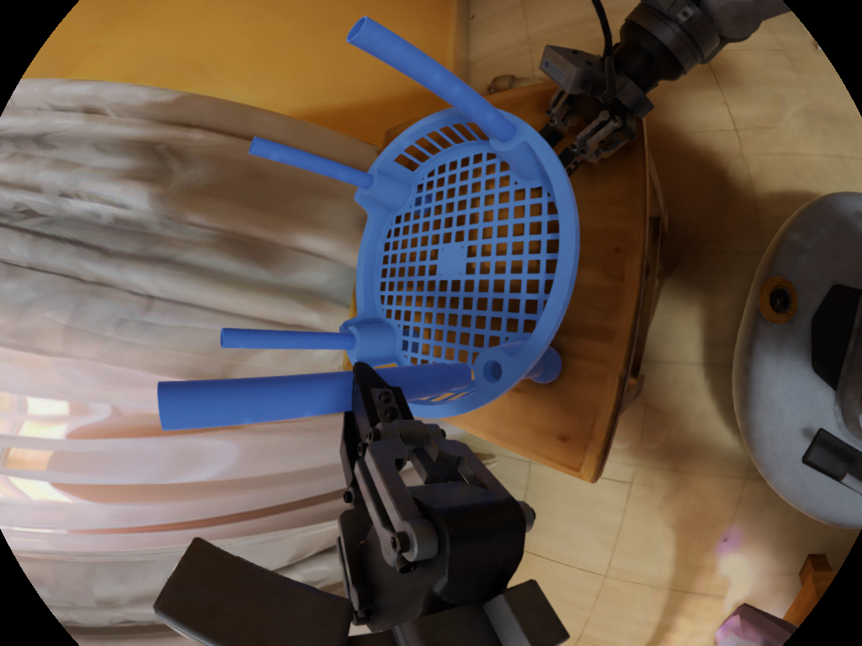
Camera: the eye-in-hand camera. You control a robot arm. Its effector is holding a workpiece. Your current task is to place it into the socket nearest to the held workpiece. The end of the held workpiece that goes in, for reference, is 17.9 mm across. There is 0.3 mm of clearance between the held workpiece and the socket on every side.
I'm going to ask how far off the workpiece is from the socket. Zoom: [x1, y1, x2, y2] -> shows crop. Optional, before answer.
[370, 260, 560, 450]
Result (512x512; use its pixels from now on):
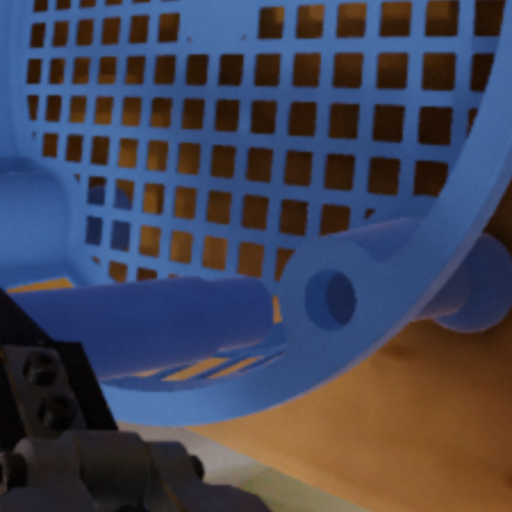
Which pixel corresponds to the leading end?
(250, 310)
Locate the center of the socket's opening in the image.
(329, 300)
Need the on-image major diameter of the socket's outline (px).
62
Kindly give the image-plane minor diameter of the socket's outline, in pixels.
51
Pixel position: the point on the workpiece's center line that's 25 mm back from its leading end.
(179, 321)
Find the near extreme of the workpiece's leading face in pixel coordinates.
(276, 307)
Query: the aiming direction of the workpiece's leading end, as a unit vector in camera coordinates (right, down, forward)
[0.74, 0.01, 0.67]
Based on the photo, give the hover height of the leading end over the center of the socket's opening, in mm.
44.7
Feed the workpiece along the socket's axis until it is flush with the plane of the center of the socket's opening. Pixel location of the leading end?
(343, 298)
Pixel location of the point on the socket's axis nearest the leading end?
(235, 311)
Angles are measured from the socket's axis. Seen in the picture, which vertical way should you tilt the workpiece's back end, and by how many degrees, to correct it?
Up, 1.7°
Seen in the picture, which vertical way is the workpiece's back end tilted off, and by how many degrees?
Down, 1.7°
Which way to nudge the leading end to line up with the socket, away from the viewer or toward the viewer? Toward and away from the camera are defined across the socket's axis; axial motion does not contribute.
away
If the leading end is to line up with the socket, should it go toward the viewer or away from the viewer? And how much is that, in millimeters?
5.1 mm away
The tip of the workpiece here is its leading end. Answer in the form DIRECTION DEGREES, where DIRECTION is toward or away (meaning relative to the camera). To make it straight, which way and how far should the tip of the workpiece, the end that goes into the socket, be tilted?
away 4.1
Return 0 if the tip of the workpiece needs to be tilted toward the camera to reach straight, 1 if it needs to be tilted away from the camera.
1
